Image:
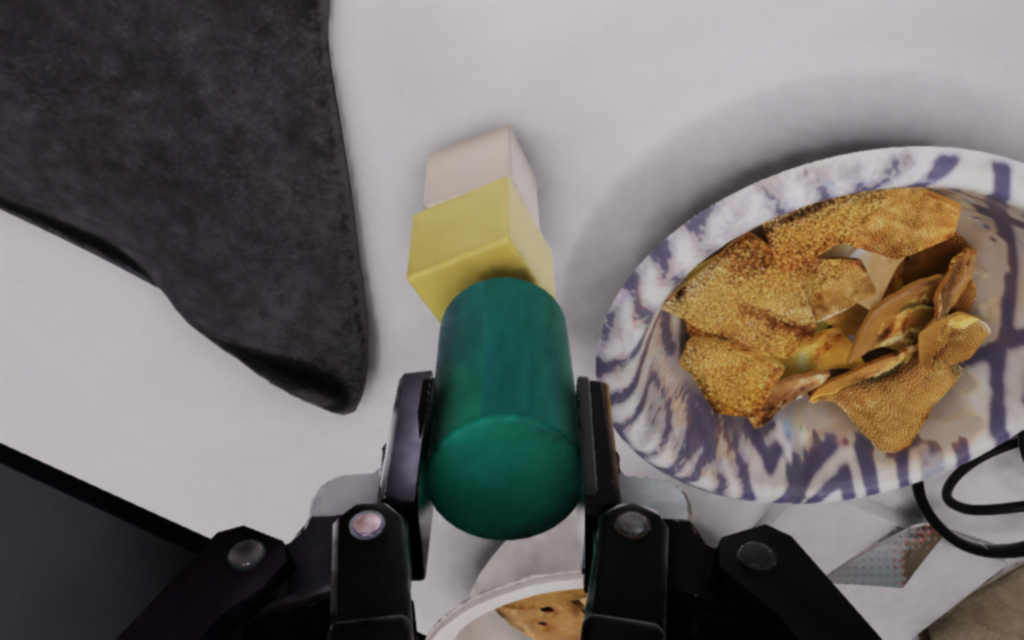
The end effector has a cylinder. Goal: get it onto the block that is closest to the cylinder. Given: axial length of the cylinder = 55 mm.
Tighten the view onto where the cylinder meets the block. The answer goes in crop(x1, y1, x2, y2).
crop(200, 40, 720, 560)
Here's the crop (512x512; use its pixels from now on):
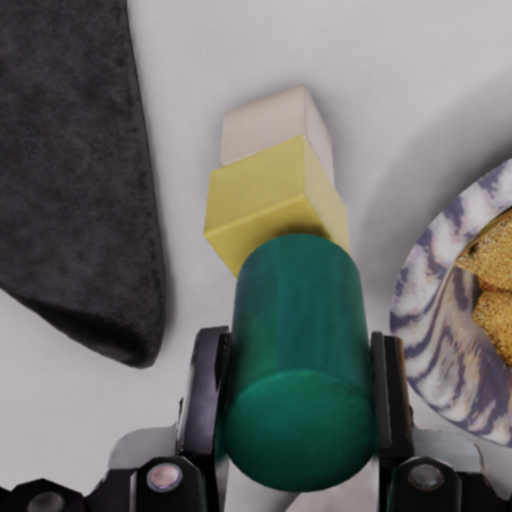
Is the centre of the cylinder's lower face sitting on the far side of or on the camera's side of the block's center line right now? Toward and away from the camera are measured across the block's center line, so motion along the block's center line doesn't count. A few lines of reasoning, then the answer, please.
Leading end at (298, 287), block at (278, 254)
Gap along the axis ≈ 17.1 mm
Pushed straight on, it lands at (299, 242)
Its miss has a component of 13.2 px towards the camera
Scale that way ≈ 2.88 px/mm
Offset = 13.2 / 2.88 = 4.6 mm
Answer: camera's side
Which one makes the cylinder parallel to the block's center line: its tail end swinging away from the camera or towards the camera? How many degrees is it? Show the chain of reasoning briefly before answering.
Leading end at (298, 287)
50 mm back along its center line: (297, 413)
If it were straight, that would be at (294, 456)
The difference has a component of 36.8 px towards the camera
At about 3.03 px/mm, that's 36.8 / 3.03 = 12.1 mm
Its tail end leans asin(12.1 / 50) = 14° that way, so its leading end points away from the camera
Answer: away, 14°
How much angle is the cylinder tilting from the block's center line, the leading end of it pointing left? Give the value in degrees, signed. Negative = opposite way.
0
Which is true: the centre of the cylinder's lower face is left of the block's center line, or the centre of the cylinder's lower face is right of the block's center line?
right
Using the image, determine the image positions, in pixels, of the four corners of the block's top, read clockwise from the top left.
(201, 233), (305, 195), (352, 274), (255, 307)
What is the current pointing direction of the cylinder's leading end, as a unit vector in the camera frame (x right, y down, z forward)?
[0.00, -0.49, 0.87]
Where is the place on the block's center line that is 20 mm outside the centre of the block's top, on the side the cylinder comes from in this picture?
(275, 308)
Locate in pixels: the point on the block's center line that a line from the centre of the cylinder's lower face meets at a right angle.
(276, 300)
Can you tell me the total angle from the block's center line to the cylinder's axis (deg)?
14°
